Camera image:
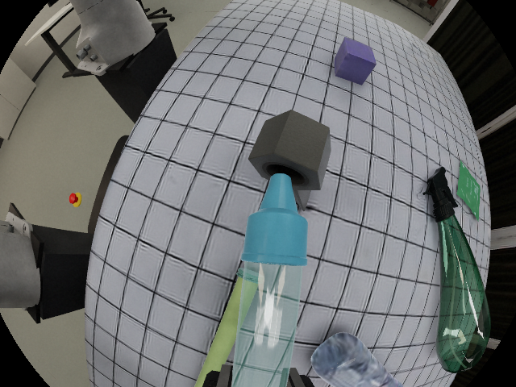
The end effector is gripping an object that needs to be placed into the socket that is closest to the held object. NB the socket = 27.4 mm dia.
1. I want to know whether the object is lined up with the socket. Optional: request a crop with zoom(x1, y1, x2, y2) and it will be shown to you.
zoom(120, 100, 370, 350)
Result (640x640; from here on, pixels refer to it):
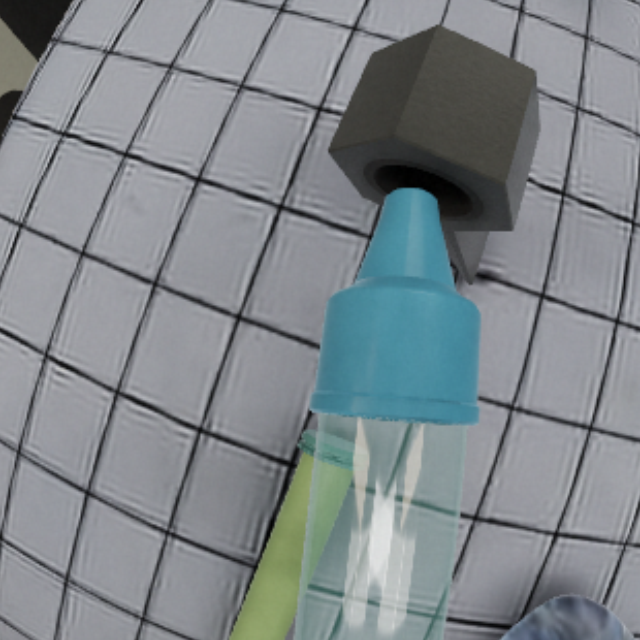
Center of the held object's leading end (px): (411, 197)
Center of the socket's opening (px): (422, 192)
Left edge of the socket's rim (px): (373, 174)
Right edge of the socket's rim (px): (471, 210)
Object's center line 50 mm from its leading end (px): (392, 431)
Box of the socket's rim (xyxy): [373, 165, 472, 216]
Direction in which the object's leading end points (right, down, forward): [0.11, -0.93, 0.36]
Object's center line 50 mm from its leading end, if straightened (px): (328, 414)
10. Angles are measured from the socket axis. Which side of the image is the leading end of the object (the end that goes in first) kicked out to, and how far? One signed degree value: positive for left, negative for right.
15°
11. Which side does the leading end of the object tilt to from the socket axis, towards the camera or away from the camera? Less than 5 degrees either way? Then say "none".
Away
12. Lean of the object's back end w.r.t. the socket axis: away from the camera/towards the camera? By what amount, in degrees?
Towards, 7 degrees
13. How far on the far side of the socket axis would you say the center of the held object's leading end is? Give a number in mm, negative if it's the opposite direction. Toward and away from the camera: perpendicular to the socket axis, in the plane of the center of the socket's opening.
-18
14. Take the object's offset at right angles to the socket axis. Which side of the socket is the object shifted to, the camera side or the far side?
The camera side, 18 mm.
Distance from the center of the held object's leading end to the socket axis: 18 mm
